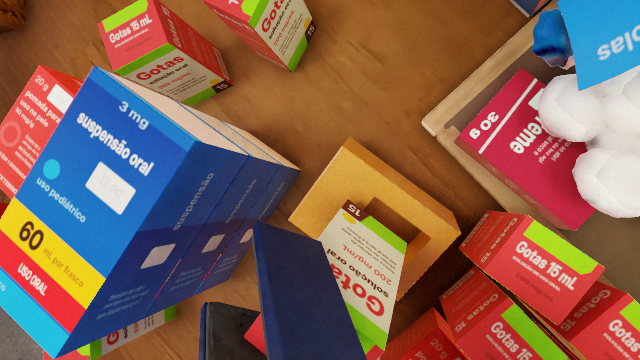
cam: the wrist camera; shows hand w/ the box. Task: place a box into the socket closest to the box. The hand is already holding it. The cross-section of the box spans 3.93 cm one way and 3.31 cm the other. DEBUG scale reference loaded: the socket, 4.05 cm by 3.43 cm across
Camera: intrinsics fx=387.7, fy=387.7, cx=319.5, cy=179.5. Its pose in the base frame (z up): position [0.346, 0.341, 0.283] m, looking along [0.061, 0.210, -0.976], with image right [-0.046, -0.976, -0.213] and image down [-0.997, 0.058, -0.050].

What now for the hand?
Swing the box's rear end 6.2° right, pivoting on its leading end. Move the box 13.3 mm right and 2.3 mm away from the camera. Then slide it straight in.
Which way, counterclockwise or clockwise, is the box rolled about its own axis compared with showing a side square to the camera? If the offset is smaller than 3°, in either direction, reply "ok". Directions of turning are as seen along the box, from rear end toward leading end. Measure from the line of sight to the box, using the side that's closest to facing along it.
clockwise
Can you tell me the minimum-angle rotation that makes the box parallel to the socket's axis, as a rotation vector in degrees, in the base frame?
[6, 0, 2]
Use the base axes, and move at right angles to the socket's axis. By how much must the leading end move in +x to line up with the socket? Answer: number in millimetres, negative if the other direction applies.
-4.7
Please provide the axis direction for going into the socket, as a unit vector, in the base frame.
[0.30, 0.00, -0.95]
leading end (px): (360, 242)
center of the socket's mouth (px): (384, 238)
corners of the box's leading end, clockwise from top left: (348, 198), (407, 243), (371, 284), (315, 241)
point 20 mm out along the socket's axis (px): (383, 253)
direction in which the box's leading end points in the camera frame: [0.29, -0.25, 0.92]
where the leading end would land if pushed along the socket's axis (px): (362, 231)
